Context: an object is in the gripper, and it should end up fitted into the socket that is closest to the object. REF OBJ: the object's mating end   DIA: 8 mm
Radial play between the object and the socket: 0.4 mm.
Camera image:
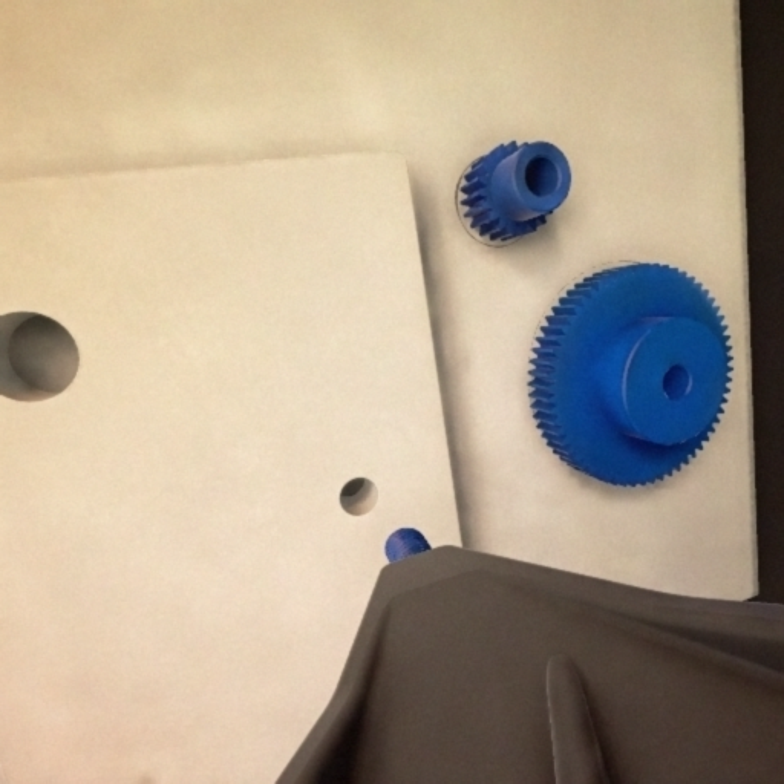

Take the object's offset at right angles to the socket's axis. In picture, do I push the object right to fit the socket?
No
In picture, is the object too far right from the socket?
Yes
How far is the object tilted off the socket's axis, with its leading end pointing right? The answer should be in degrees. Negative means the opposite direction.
3
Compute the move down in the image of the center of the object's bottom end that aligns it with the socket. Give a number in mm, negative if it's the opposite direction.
-2.7
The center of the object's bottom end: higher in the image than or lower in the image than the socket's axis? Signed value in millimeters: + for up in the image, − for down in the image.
-2.7
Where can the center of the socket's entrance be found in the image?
(359, 496)
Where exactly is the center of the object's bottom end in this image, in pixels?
(405, 545)
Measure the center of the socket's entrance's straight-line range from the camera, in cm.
12.0 cm
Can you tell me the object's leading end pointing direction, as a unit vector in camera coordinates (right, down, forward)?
[-0.24, -0.15, 0.96]
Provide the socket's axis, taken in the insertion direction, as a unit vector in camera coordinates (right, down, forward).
[-0.28, -0.13, 0.95]
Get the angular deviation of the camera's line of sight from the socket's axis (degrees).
23
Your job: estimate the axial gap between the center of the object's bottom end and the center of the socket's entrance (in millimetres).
22.0
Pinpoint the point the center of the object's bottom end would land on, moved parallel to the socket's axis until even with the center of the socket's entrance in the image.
(376, 506)
